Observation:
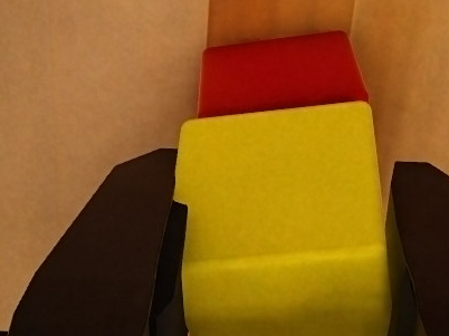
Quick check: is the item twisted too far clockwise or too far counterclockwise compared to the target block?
counterclockwise
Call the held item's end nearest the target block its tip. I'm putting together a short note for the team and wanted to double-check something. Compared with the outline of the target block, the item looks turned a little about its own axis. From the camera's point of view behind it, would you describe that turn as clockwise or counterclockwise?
Counterclockwise
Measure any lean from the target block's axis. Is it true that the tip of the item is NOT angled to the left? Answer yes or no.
yes
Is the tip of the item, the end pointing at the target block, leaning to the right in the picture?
Yes
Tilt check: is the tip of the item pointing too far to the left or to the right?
right
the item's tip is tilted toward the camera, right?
yes
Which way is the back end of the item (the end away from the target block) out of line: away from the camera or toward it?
Away from the camera
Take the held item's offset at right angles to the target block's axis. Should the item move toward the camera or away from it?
away
